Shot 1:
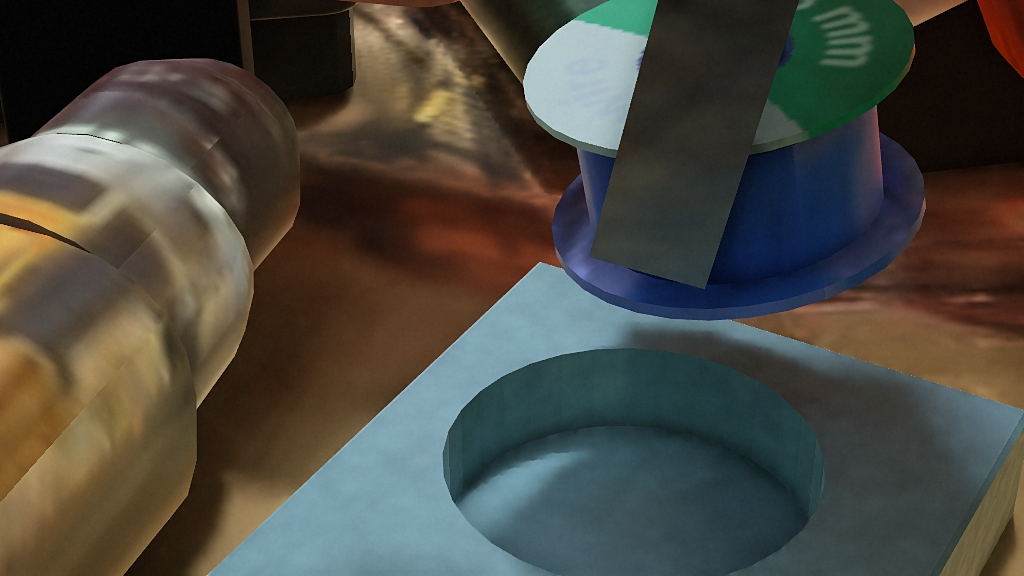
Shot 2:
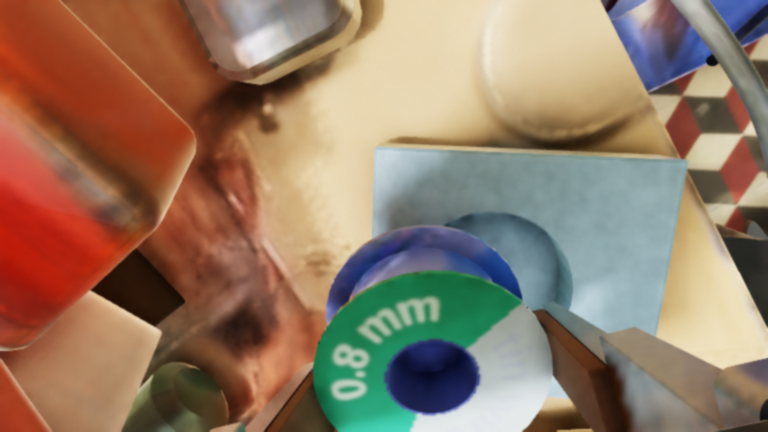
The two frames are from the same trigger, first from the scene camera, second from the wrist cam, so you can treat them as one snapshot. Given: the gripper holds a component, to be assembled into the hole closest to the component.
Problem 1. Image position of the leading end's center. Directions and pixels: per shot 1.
(736, 213)
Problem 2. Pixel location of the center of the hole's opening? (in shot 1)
(632, 457)
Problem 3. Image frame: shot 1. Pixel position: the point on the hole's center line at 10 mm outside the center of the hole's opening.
(634, 405)
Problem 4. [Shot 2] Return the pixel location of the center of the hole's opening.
(488, 291)
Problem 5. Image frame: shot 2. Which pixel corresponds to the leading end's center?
(423, 313)
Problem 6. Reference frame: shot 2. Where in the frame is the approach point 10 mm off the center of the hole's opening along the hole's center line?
(492, 302)
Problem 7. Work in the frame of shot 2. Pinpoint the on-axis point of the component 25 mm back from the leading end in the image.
(431, 372)
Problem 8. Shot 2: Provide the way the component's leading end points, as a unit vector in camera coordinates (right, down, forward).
[0.00, -0.37, 0.93]
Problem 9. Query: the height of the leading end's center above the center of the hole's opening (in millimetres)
33.1 mm
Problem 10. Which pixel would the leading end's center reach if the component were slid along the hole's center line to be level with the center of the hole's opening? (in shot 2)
(424, 275)
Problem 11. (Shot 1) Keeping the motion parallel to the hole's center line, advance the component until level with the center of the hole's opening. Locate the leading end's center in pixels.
(723, 388)
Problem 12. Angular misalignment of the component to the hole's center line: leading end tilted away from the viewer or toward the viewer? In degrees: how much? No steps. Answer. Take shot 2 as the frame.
Toward, 10°
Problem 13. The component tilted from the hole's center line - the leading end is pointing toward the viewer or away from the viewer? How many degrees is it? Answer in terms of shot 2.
Toward, 10°
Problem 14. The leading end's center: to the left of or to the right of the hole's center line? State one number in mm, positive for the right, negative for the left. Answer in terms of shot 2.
-21.6
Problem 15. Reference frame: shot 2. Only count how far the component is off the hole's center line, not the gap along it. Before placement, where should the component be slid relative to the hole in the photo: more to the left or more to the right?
It should be slid more to the right.
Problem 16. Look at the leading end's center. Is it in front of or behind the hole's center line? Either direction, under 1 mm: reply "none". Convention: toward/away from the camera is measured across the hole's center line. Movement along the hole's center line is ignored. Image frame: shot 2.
In front
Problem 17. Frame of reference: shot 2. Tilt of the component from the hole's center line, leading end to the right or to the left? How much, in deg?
Left, 3°
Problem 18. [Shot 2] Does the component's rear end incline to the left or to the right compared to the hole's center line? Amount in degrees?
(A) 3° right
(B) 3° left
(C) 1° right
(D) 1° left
A
